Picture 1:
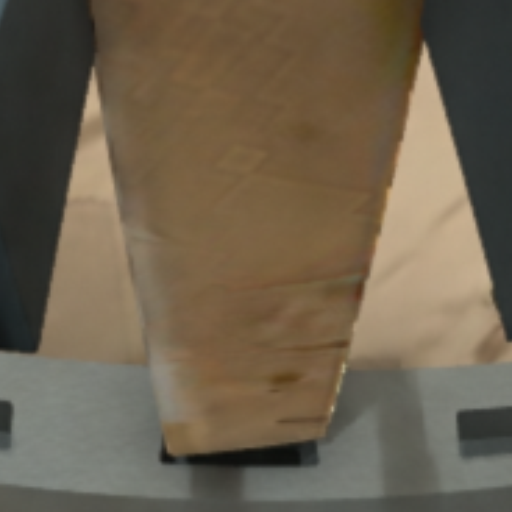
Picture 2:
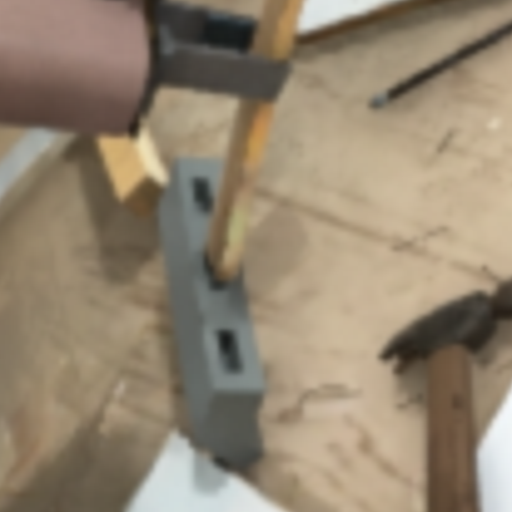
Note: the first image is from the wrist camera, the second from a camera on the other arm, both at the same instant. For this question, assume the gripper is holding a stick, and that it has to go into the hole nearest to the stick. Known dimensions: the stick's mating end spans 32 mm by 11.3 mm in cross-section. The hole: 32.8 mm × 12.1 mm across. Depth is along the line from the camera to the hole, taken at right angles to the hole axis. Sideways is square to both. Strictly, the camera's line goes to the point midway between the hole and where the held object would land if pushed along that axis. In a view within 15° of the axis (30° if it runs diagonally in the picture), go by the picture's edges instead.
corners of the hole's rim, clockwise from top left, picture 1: (160, 413), (314, 416), (319, 466), (158, 463)
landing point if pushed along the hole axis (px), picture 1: (241, 434)
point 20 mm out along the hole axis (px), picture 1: (249, 401)
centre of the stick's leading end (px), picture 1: (244, 424)
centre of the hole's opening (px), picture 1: (239, 441)
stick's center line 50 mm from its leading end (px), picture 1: (245, 331)
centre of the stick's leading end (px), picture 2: (219, 263)

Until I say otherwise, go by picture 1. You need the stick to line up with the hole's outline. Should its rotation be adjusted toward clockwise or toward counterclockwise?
It should be adjusted toward clockwise.

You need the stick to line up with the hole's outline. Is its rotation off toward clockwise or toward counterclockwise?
It's off toward counterclockwise.
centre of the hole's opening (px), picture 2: (214, 269)

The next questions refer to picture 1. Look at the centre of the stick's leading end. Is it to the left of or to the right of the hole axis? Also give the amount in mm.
0 mm
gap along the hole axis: 5 mm
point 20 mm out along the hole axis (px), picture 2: (224, 244)

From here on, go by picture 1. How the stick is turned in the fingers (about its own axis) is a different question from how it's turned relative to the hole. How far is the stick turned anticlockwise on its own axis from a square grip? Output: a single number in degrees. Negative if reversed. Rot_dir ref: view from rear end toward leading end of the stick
7
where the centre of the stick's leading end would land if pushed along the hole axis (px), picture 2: (217, 270)

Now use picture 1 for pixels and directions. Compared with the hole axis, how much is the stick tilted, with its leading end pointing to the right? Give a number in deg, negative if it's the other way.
4

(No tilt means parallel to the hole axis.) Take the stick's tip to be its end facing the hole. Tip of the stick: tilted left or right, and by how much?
Right by 4°
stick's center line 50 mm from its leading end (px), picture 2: (235, 192)

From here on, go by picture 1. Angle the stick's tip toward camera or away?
toward

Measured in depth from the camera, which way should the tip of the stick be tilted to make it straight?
Toward the camera

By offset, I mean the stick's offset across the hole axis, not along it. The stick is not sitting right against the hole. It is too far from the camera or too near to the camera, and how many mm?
Too far from the camera, by 2 mm.

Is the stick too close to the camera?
No.
